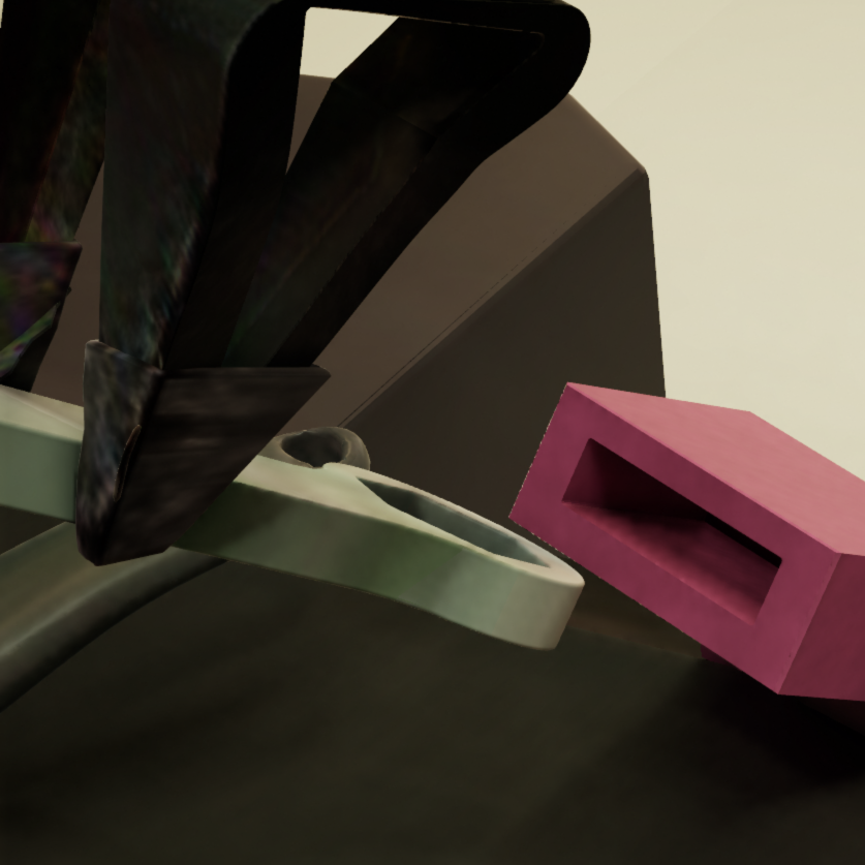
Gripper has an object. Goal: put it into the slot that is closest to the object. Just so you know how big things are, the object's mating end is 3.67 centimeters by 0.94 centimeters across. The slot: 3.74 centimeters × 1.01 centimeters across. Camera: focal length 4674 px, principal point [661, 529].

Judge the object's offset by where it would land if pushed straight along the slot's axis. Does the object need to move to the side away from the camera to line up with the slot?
No
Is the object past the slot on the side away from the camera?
Yes
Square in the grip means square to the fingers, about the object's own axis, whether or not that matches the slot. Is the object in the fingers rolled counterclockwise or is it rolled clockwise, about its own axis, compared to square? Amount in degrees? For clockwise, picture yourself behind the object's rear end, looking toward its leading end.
Counterclockwise, 1°
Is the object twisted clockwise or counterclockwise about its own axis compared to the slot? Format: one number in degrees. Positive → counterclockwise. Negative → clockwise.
3
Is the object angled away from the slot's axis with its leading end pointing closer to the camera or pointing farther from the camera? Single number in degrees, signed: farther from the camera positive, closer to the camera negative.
4
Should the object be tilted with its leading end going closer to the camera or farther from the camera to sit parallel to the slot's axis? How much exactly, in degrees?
Closer, 4°
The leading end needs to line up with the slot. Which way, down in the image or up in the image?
Up
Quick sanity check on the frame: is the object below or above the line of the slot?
Below
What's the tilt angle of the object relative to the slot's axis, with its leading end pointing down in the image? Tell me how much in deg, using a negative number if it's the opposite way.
5
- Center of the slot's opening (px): [669, 530]
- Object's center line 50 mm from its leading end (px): [289, 516]
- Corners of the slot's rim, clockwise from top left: [589, 436], [783, 559], [752, 626], [560, 502]
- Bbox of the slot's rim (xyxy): [560, 436, 783, 626]
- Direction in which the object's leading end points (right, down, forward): [0.54, 0.15, 0.83]
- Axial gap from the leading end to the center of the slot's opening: 28 mm
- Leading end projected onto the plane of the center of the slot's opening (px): [648, 589]
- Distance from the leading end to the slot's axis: 9 mm
